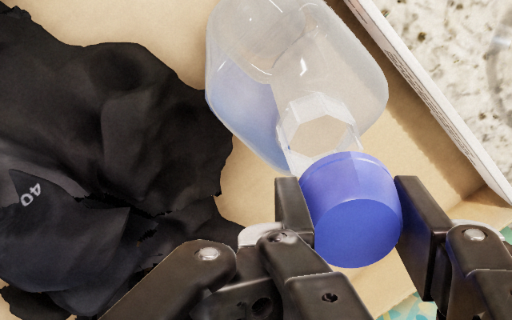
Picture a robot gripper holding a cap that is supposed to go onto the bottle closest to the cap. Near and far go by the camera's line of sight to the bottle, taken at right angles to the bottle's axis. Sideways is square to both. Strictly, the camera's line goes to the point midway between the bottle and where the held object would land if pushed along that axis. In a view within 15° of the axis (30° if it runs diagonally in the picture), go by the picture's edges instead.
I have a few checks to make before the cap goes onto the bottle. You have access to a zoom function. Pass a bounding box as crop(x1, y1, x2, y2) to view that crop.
crop(230, 40, 500, 310)
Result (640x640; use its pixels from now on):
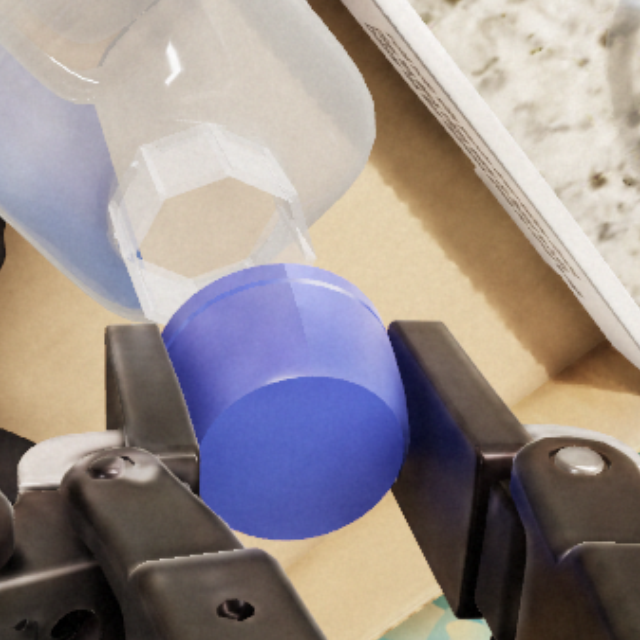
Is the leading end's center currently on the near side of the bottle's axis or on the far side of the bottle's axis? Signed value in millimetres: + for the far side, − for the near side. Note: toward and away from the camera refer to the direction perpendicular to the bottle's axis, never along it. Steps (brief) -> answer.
Leading end at (267, 361), bottle at (220, 256)
Gap along the axis ≈ 5.4 mm
Pushed straight on, it lands at (258, 342)
Its miss has a component of 93.5 px to the far side
Scale that way ≈ 6.41 px/mm
Offset = 93.5 / 6.41 = 14.6 mm
Answer: +14.6
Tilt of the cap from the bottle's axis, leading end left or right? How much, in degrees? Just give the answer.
4 degrees right
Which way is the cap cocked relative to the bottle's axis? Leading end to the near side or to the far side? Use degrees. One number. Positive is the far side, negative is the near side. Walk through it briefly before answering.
If it were straight, the cap would be seen about 33° from end-on
It's seen about 36° from end-on
Its rear end leans 36 - 33 = 3° to the far side, so its leading end points to the near side
Answer: -3
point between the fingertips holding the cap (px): (270, 393)
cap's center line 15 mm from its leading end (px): (289, 428)
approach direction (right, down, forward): [-0.08, -0.44, 0.89]
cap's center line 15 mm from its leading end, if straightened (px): (294, 421)
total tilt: 5 degrees
